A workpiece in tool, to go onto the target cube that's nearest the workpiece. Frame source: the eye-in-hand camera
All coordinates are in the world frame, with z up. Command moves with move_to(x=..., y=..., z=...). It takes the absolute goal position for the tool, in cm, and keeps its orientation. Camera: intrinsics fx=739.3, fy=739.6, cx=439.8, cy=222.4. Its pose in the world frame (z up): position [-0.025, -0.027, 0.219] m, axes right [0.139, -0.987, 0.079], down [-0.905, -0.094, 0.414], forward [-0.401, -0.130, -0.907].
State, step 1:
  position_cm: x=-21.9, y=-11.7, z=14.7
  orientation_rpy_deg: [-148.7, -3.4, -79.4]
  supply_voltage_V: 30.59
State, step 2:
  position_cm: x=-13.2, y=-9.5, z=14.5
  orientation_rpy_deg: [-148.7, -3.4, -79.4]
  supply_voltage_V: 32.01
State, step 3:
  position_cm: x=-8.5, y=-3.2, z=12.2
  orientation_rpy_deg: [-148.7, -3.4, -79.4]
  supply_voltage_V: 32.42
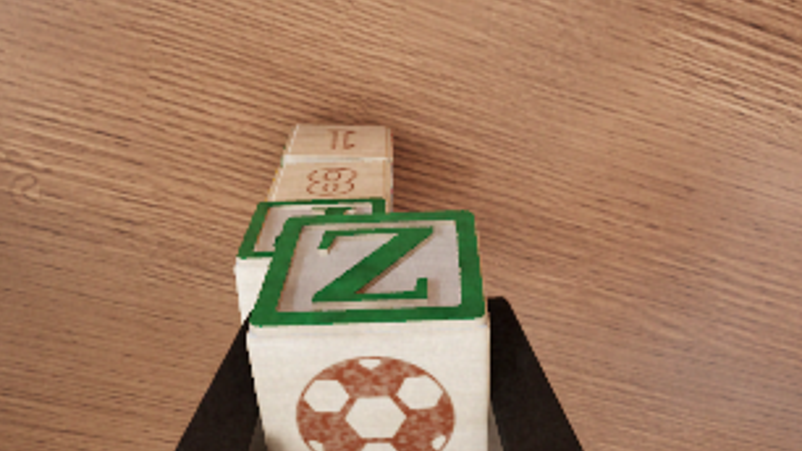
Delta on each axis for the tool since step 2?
x=4.7, y=6.3, z=-2.3

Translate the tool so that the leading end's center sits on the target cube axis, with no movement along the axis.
move_to(x=-10.6, y=-2.1, z=12.2)

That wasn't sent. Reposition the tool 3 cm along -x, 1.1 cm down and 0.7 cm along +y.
move_to(x=-11.5, y=-2.5, z=11.1)
